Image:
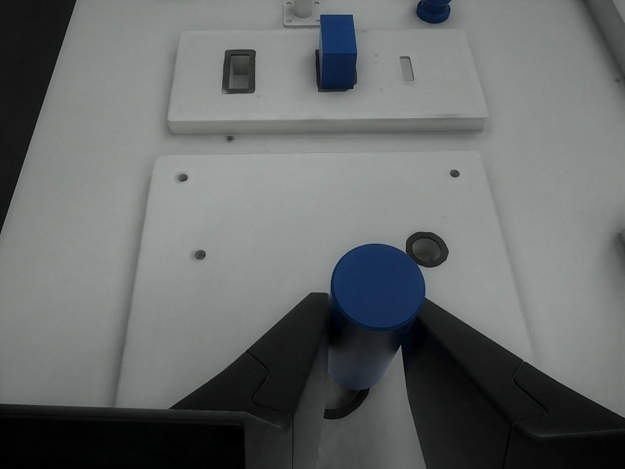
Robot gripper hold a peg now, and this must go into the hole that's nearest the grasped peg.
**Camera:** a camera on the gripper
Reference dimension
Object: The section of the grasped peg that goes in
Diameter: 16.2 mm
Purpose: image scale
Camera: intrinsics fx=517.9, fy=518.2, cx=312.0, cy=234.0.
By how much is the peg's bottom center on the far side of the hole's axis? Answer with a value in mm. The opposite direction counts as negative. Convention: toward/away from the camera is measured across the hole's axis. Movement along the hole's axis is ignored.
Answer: 3.9

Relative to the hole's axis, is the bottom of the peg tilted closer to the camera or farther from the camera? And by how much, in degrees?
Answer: 4.1° farther

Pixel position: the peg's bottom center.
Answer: (355, 357)

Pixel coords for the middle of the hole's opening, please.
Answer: (329, 375)

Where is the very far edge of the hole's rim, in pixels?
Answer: (337, 345)

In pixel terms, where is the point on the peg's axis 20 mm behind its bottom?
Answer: (362, 335)

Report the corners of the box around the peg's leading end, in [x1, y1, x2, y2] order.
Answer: [324, 327, 387, 390]

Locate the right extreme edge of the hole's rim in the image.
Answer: (361, 384)

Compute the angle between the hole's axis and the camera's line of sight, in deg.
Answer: 16.6

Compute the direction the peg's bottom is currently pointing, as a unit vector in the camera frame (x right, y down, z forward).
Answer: [0.00, 0.46, 0.89]

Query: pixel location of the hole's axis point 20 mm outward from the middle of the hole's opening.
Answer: (334, 350)

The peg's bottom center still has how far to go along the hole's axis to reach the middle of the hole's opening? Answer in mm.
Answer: 7.5 mm

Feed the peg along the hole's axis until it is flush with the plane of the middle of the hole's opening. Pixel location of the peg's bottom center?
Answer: (353, 366)

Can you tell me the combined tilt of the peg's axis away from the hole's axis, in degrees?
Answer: 4.1
